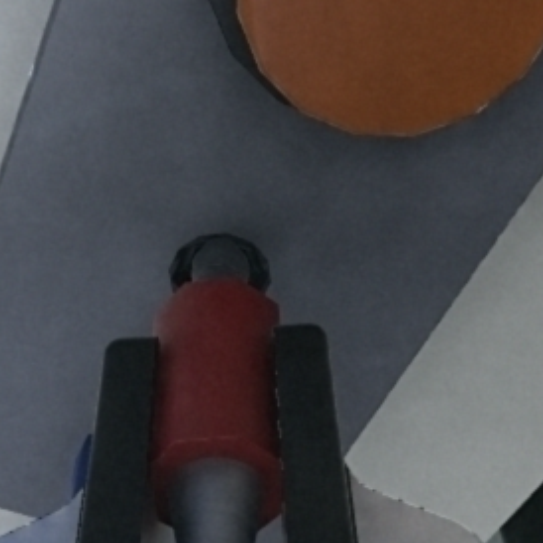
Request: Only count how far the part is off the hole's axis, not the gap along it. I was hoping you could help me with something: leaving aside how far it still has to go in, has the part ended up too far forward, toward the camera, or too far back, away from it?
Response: forward
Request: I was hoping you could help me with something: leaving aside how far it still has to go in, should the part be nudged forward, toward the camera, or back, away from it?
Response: back
